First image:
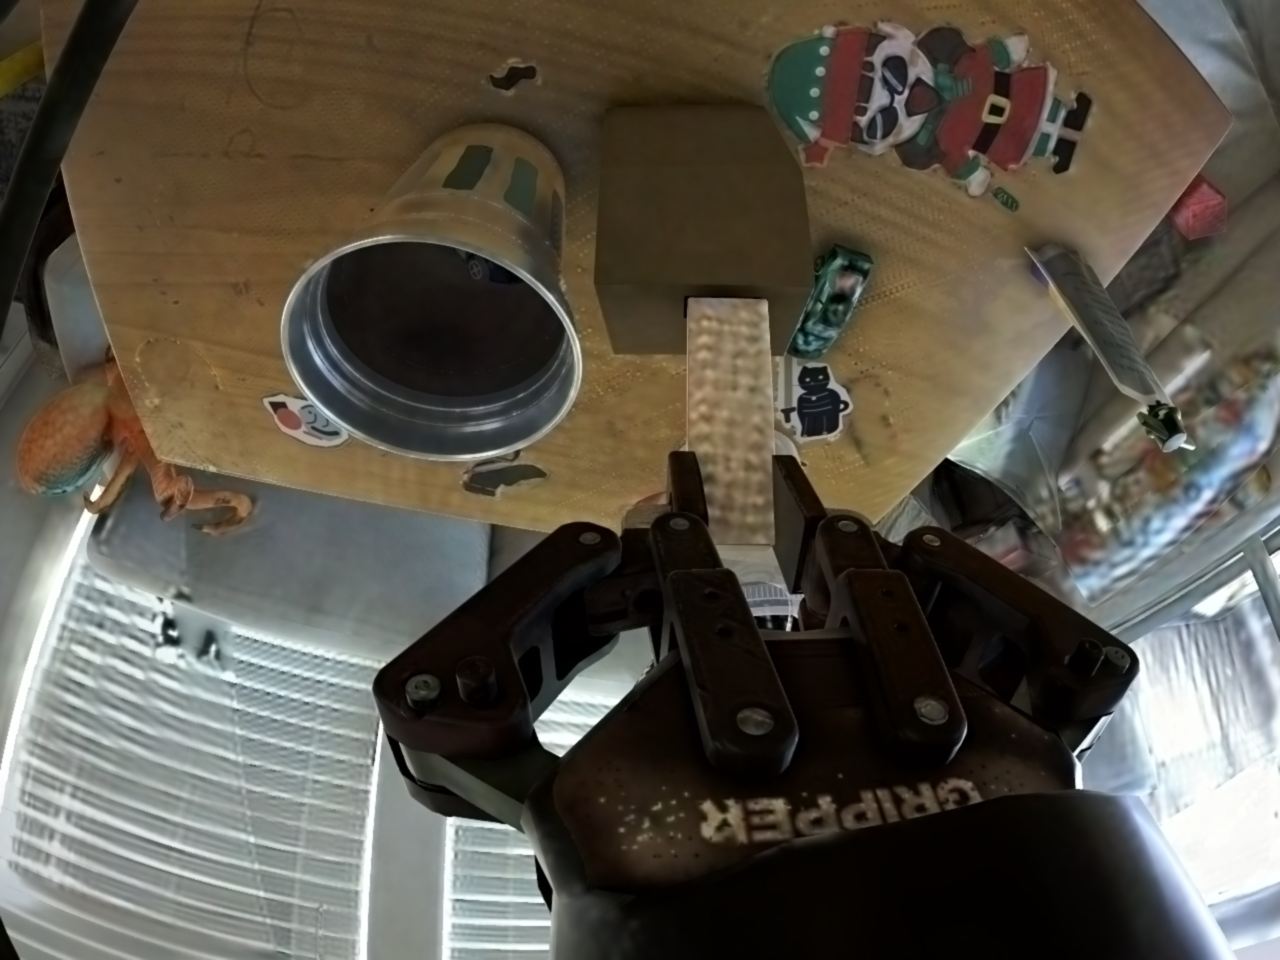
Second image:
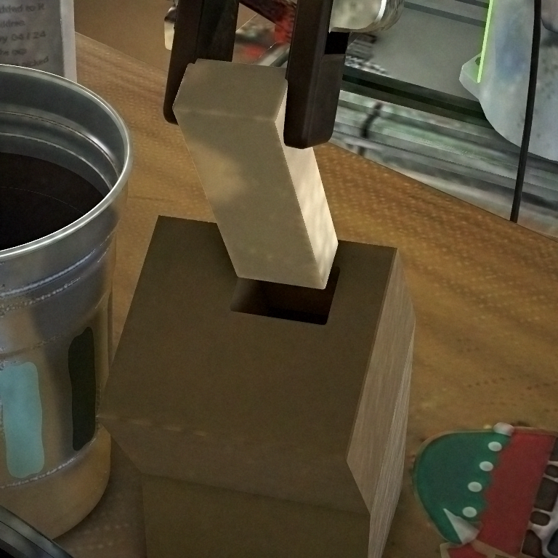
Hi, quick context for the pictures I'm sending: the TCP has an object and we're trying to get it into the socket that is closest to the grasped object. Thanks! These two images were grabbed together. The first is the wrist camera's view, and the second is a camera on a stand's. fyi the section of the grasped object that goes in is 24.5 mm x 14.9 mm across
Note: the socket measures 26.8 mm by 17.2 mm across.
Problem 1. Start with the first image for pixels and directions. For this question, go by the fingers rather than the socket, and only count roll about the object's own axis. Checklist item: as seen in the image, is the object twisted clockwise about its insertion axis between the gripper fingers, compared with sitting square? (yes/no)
No

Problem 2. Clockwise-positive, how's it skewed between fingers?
-5.3°

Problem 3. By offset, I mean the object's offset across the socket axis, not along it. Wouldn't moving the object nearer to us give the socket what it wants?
No

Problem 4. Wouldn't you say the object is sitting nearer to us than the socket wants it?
Yes

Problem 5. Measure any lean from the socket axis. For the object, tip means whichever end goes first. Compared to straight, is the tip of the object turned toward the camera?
No

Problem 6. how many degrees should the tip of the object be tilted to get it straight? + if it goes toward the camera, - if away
+4.0°

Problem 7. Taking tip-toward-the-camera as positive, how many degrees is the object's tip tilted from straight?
-4.0 degrees
